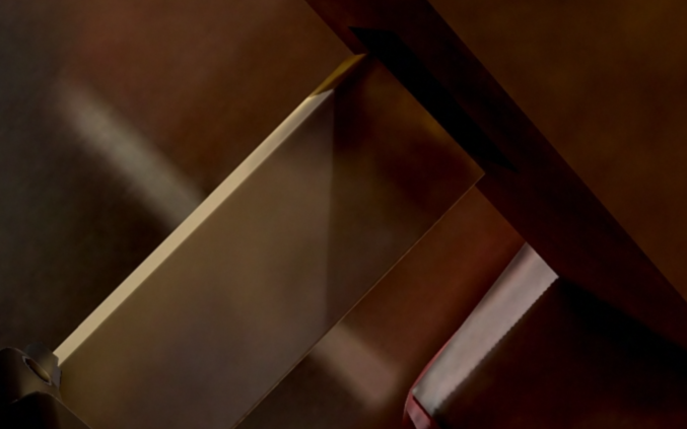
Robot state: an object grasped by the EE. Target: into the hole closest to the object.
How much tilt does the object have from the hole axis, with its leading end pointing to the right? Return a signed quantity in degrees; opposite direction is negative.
1

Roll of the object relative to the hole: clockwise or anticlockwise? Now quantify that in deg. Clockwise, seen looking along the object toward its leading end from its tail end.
Anticlockwise, 10 degrees

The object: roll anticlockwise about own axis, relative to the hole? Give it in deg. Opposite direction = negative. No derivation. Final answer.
10

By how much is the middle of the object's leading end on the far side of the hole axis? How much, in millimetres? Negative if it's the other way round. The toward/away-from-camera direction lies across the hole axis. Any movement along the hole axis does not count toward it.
4.4

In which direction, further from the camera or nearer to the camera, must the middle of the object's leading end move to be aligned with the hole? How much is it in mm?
Nearer, 4.4 mm

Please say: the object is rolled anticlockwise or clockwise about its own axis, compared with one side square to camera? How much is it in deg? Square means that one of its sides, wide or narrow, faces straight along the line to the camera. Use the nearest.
Clockwise, 14 degrees

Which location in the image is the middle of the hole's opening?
(429, 96)

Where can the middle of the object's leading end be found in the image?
(414, 110)

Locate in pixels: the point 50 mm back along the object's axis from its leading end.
(244, 280)

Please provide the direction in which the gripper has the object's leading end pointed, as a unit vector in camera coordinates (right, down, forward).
[0.71, -0.70, 0.04]

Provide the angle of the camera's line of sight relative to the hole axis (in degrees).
77 degrees

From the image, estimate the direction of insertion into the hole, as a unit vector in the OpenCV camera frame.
[0.70, -0.71, 0.05]

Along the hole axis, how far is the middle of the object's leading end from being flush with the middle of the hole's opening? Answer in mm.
3.4 mm

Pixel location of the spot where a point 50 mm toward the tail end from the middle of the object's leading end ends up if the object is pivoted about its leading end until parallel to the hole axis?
(246, 282)

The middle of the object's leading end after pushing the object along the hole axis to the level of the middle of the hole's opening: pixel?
(425, 99)
